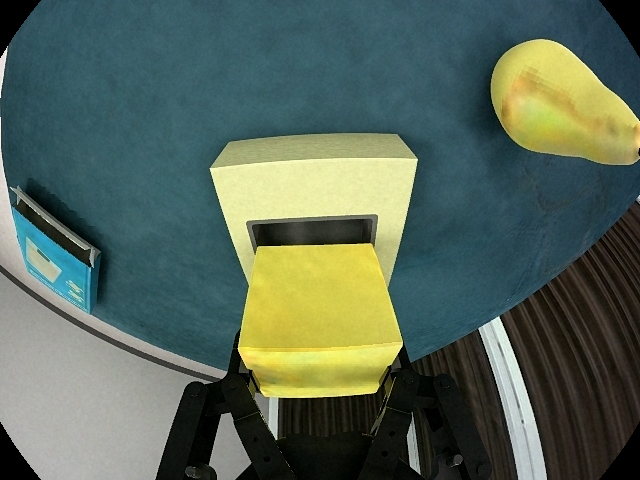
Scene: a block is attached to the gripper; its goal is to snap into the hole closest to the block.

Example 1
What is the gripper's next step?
Swing the block's tail end 4 degrees farther from the camera, pivoting on its leading end. Twist it 2 degrees counterclockwise, as seen from its tail end. Shift the block 0.6 mm left and 11.8 mm closer to the camera. Then push it straight in.
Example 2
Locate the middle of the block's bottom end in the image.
(316, 282)
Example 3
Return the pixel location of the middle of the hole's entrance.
(314, 262)
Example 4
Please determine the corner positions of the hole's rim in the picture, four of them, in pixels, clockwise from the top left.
(250, 224), (374, 218), (363, 290), (271, 294)
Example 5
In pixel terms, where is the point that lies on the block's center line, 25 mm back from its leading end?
(317, 311)
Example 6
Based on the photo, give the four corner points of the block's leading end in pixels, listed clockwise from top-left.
(257, 244), (373, 241), (360, 309), (272, 311)
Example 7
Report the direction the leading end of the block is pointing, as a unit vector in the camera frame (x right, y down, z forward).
[-0.04, -0.62, 0.78]
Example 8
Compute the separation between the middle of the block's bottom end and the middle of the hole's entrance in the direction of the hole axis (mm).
7.5
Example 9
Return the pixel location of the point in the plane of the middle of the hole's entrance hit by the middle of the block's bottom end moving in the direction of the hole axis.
(315, 273)
